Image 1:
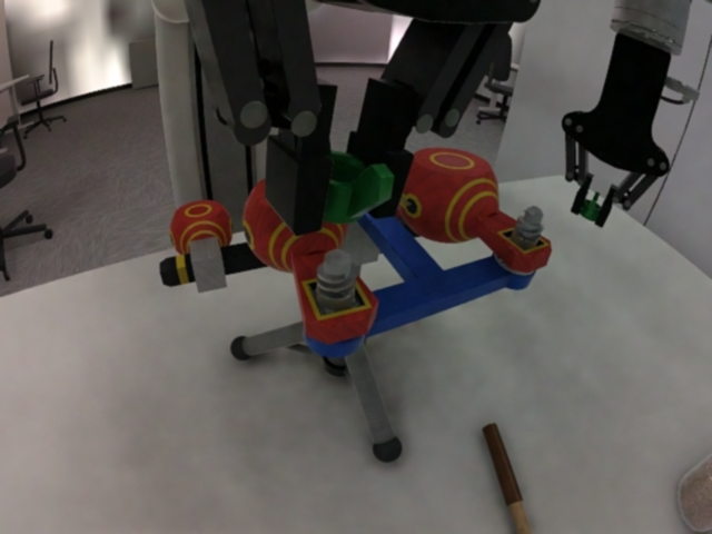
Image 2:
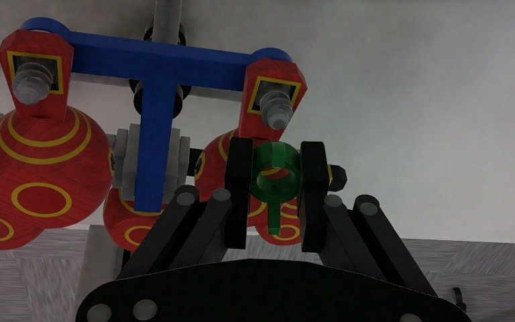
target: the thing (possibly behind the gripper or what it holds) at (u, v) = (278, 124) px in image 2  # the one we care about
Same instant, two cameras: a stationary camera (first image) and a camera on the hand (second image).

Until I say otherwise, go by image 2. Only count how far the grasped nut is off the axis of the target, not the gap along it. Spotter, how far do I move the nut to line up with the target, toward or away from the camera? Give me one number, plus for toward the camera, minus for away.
+6.9 mm
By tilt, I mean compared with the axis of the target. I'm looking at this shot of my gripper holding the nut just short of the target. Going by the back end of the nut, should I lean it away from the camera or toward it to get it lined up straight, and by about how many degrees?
Away from the camera, 9.4°
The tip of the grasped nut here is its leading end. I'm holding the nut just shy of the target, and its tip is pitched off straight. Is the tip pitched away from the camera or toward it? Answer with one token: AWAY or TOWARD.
AWAY
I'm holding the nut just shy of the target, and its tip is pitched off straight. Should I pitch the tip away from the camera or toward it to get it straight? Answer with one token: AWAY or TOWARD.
TOWARD
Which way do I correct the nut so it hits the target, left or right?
right
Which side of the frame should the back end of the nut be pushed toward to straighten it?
Right
